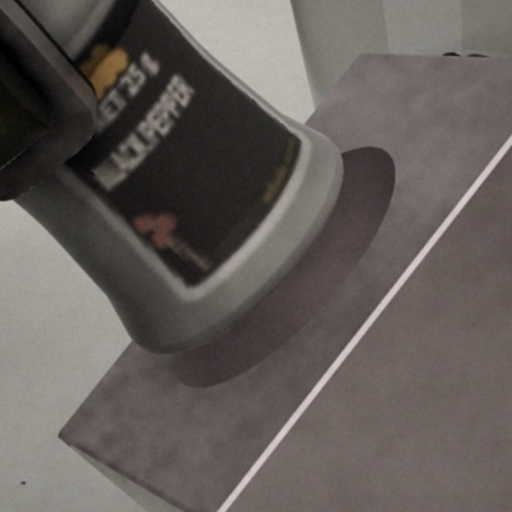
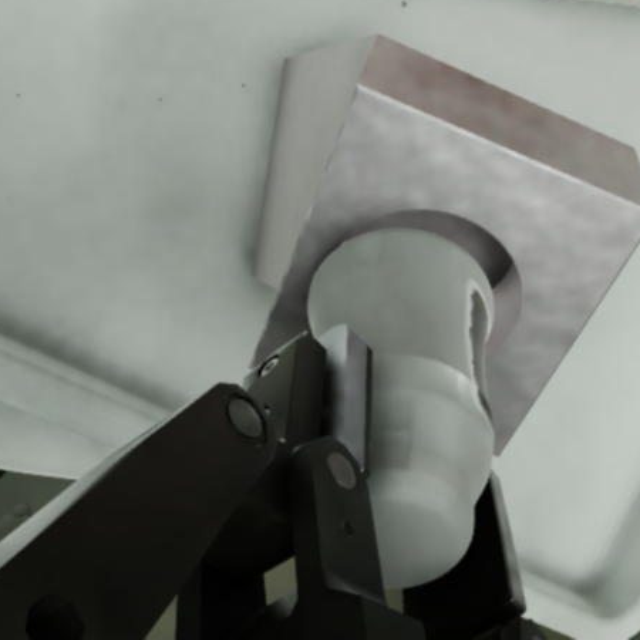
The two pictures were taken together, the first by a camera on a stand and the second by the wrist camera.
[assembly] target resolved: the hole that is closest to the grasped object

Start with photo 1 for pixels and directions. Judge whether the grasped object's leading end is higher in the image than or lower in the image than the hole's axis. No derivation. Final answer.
lower

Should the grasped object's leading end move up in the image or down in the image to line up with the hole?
up

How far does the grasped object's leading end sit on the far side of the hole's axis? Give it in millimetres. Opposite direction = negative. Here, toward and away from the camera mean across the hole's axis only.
4

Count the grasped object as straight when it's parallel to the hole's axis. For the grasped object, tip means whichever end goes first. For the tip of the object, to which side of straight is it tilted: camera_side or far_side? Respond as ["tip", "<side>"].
["tip", "far_side"]

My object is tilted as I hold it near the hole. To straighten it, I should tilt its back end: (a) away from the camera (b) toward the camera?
a

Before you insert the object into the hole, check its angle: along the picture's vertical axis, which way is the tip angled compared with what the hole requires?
Down
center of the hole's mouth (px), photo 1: [281, 265]
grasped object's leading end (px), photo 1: [238, 247]
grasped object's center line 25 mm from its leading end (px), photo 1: [130, 144]
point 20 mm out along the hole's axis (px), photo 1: [190, 183]
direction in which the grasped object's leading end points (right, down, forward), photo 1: [0.69, 0.63, 0.36]
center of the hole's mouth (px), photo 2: [424, 297]
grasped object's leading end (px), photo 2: [401, 307]
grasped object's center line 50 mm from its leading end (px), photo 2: [393, 457]
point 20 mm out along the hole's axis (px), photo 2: [417, 346]
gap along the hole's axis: 6 mm
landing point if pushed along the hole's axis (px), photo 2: [403, 294]
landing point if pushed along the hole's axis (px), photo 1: [263, 269]

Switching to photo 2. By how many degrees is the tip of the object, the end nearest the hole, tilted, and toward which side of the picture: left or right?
4° to the left

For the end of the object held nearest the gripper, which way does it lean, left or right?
right
